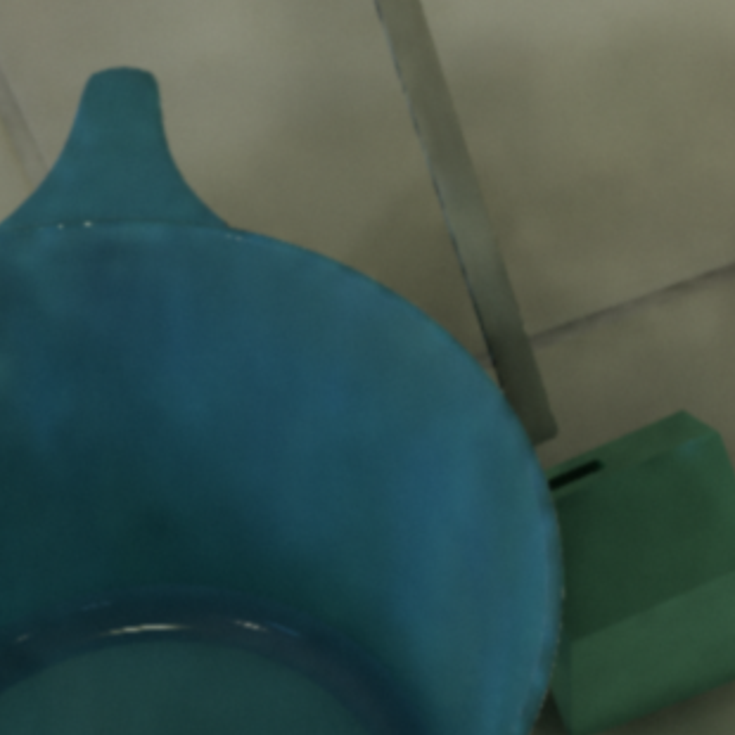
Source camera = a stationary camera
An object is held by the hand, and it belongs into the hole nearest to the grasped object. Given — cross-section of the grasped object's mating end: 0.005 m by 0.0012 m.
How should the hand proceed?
Swing the object's rear end 3.7° left and 7.4° away from the camera, pivoting on its leading end. Roll it 6.9° clockwise, as seen from its rear end. Shift the object 1.6 mm right. Then push it straight in.

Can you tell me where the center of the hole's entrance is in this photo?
(568, 477)

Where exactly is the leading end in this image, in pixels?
(540, 441)

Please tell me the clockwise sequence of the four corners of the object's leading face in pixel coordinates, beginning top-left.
(520, 448), (556, 432), (560, 435), (523, 451)

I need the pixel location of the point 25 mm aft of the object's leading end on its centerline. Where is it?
(479, 246)

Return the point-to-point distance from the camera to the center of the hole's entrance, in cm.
35.0 cm

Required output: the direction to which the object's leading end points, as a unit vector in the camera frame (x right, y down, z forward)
[0.28, 0.90, 0.34]

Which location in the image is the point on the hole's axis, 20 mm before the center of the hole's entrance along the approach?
(508, 321)

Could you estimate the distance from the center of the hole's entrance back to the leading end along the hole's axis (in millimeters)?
5.4

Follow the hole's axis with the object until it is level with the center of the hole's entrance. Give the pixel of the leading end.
(556, 483)
